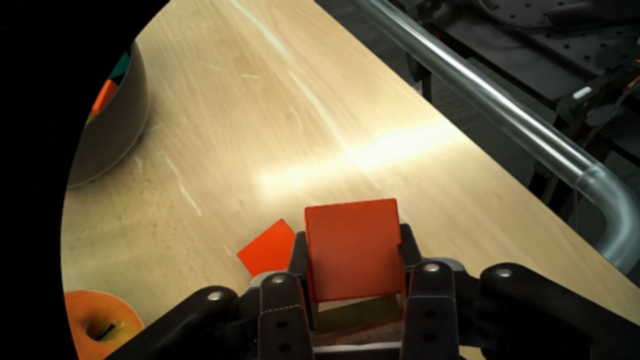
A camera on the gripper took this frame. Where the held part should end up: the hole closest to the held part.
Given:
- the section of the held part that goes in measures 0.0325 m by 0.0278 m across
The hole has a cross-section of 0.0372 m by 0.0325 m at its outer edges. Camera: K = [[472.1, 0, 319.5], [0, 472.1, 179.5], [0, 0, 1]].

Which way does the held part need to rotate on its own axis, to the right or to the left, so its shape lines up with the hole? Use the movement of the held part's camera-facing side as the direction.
Left
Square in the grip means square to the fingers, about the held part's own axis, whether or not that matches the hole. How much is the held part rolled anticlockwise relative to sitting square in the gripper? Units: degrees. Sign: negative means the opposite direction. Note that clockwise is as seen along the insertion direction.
8
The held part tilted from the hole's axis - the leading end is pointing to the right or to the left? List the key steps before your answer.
Leading end at [356, 294]
30 mm back along its center line: [347, 213]
If it were straight, that would be at [334, 215]
The difference has a component of 13.0 px to the right
At about 2.69 px/mm, that's 13.0 / 2.69 = 4.8 mm
Its back end leans asin(4.8 / 30) = 9° that way, so its leading end points to the left
Answer: Left
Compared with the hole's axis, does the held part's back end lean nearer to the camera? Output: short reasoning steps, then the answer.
If it were straight, the held part would be seen about 77° from end-on
It's seen about 84° from end-on
Its back end leans 84 - 77 = 7° further from the camera, so its leading end points nearer to the camera
Answer: No
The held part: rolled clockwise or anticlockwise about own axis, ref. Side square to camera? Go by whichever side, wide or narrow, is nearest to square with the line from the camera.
Anticlockwise
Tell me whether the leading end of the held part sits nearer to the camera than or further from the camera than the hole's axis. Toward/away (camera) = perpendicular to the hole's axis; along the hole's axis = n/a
Nearer
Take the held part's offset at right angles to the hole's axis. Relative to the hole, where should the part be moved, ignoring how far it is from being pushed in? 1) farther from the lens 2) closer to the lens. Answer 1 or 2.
1
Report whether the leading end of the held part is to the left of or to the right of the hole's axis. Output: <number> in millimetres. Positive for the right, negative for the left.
4.0
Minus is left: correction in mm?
-4.0 mm
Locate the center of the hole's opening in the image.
[351, 314]
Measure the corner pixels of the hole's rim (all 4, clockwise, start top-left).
[311, 313], [395, 293], [399, 315], [300, 339]
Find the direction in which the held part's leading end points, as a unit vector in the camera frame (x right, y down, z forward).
[0.11, 0.98, -0.14]
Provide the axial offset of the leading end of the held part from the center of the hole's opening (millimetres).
10.3
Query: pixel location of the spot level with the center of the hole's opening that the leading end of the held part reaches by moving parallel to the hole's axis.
[364, 321]
